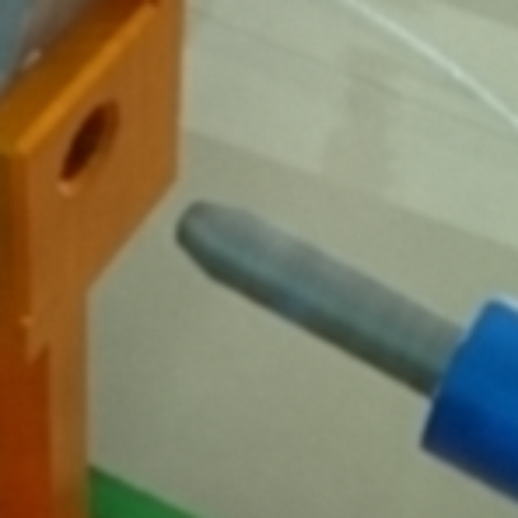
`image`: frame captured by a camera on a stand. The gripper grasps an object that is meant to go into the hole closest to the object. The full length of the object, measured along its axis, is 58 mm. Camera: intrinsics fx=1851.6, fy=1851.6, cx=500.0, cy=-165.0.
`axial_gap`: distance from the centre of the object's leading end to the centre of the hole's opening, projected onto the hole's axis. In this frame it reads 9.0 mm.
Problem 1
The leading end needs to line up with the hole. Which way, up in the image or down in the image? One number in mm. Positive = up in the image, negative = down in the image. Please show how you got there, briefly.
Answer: Leading end at [185, 220], hole at [89, 146]
Gap along the axis ≈ 9.0 mm
Pushed straight in, it lands at [86, 173]
Its miss has a component of 26.1 px down in the image
Scale that way ≈ 13.12 px/mm
Offset = 26.1 / 13.12 = 2.0 mm
So: 2.0
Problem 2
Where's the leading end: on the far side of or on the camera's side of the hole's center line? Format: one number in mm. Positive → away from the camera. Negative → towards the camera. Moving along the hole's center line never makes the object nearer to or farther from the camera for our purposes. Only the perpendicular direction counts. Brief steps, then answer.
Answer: Leading end at [185, 220], hole at [89, 146]
Gap along the axis ≈ 9.0 mm
Pushed straight in, it lands at [86, 173]
Its miss has a component of 9.2 px away from the camera
Scale that way ≈ 4.46 px/mm
Offset = 9.2 / 4.46 = 2.1 mm
So: 2.1
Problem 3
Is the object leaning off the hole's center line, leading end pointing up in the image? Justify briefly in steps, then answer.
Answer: Leading end at [185, 220]
20 mm back along its center line: [408, 341]
If it were straight, that would be at [415, 327]
The difference has a component of 15.7 px down in the image
At about 13.7 px/mm, that's 15.7 / 13.7 = 1.1 mm
Its tail end leans asin(1.1 / 20) = 3° that way, so its leading end points up in the image
So: yes
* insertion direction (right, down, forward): [-0.91, -0.36, 0.22]
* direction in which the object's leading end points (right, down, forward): [-0.88, -0.41, 0.24]
